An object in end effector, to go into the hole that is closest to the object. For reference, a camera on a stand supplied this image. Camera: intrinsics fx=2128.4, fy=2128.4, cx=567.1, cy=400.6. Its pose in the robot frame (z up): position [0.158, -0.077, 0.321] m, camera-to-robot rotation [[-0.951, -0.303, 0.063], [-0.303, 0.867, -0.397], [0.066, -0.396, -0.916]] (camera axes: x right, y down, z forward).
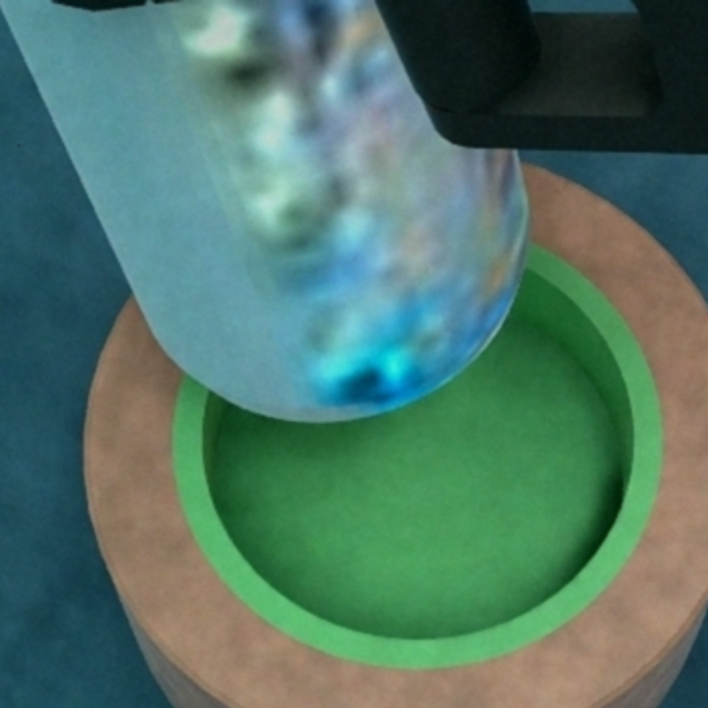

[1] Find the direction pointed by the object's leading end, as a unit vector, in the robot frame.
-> [-0.24, 0.14, -0.96]
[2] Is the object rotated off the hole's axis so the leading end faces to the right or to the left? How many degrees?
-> 10 deg right
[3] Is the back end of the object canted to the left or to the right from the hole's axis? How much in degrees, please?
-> 10 deg left
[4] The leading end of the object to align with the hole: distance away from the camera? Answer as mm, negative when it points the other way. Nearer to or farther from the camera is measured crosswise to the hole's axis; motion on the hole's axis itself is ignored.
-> -20.6
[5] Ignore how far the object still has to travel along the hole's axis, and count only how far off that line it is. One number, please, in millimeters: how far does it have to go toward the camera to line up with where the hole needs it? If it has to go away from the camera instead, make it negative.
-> +20.6 mm
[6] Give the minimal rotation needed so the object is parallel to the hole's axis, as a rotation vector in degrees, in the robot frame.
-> [-8, -14, 0]
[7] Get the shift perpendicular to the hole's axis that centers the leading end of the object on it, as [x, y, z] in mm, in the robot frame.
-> [-16.7, 15.6, 0.0]
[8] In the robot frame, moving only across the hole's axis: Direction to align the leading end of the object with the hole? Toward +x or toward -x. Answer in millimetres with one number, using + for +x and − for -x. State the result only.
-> -16.7
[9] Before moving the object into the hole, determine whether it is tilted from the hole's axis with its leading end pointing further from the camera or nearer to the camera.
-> nearer
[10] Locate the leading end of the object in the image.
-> [344, 277]
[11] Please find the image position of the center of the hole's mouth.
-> [419, 432]
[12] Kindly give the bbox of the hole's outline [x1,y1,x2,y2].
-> [202, 240, 634, 639]
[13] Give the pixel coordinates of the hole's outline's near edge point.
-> [428, 639]
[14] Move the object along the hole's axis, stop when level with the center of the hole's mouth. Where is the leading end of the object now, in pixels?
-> [346, 303]
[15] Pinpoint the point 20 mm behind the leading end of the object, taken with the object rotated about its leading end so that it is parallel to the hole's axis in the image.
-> [340, 210]
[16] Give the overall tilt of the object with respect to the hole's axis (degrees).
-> 16
